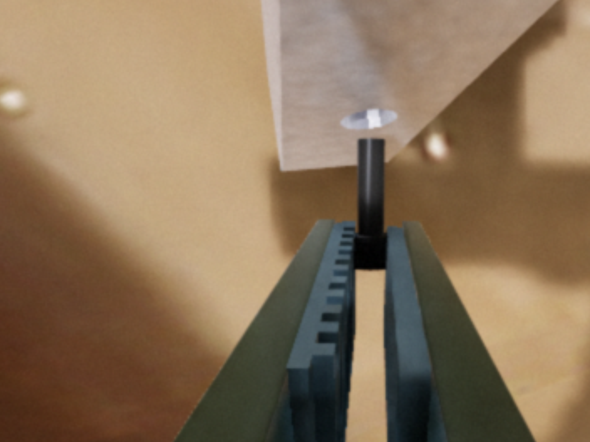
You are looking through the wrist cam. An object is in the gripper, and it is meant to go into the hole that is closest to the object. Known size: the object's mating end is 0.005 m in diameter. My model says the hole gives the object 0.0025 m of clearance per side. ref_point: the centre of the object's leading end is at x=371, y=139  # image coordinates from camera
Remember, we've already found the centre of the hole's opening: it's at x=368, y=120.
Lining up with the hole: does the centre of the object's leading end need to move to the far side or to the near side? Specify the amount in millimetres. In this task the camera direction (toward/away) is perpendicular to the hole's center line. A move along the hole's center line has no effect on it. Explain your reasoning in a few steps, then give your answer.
Leading end at x=371, y=139, hole at x=368, y=120
Gap along the axis ≈ 2.8 mm
Pushed straight in, it lands at x=369, y=124
Its miss has a component of 4.6 px to the far side
Scale that way ≈ 1.75 px/mm
Offset = 4.6 / 1.75 = 2.6 mm
So: 2.6 mm to the near side
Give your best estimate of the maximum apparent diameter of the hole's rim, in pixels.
57
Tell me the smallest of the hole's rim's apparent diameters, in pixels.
18
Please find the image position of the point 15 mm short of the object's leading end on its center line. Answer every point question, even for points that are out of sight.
x=371, y=223
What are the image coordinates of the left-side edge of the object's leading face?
x=357, y=139
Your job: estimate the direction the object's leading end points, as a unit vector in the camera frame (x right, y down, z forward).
[0.00, -0.99, -0.16]
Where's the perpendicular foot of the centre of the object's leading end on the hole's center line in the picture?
x=370, y=135
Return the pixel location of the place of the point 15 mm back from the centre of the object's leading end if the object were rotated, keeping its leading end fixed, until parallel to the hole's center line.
x=382, y=223
